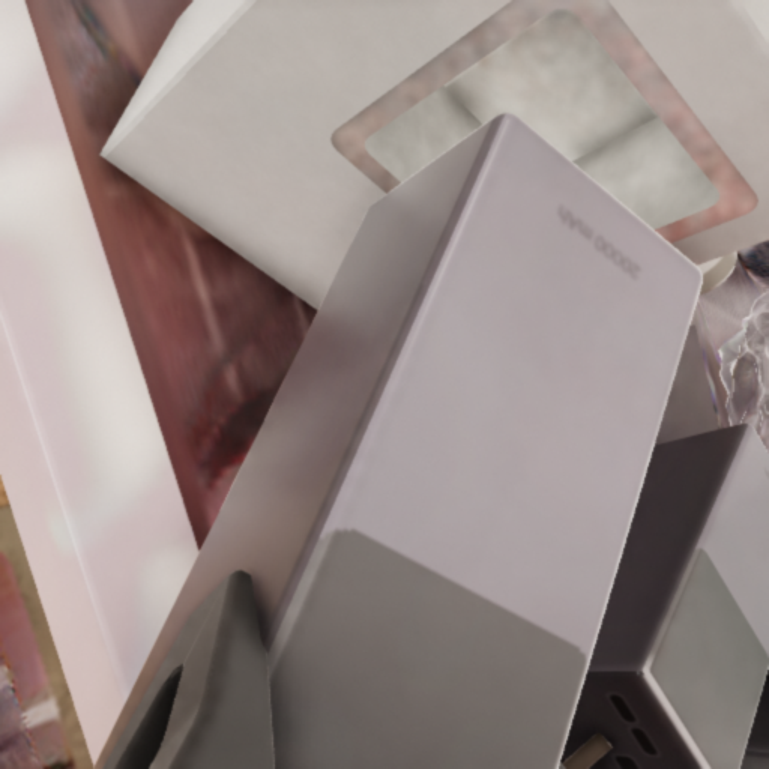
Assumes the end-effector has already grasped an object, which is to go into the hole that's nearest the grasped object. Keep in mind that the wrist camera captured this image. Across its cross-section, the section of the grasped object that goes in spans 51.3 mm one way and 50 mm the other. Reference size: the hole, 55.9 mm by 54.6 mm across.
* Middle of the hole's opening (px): [536, 171]
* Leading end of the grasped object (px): [527, 233]
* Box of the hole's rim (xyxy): [358, 0, 726, 285]
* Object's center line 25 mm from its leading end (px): [485, 337]
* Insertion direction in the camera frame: [0.23, -0.84, 0.49]
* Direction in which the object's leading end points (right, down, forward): [0.38, -0.86, 0.34]
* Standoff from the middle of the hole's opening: 17.8 mm
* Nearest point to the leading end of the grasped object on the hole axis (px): [524, 234]
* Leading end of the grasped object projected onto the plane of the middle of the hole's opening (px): [538, 170]
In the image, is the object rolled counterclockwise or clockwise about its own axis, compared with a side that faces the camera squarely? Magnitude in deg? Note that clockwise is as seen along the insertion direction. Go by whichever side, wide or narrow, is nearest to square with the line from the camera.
28° clockwise
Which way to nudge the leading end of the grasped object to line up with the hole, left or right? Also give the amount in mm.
0.4 mm left
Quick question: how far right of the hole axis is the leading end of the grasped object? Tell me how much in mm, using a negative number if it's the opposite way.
+0.4
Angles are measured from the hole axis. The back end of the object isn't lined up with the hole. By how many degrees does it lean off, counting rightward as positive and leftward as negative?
-10°
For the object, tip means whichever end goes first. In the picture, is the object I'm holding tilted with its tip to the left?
No
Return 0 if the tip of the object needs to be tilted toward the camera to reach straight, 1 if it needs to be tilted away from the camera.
1
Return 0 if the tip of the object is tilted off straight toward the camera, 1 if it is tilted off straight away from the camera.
0
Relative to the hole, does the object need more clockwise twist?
Yes.
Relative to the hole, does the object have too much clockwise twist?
No.
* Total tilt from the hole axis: 12°
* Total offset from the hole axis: 0.6 mm
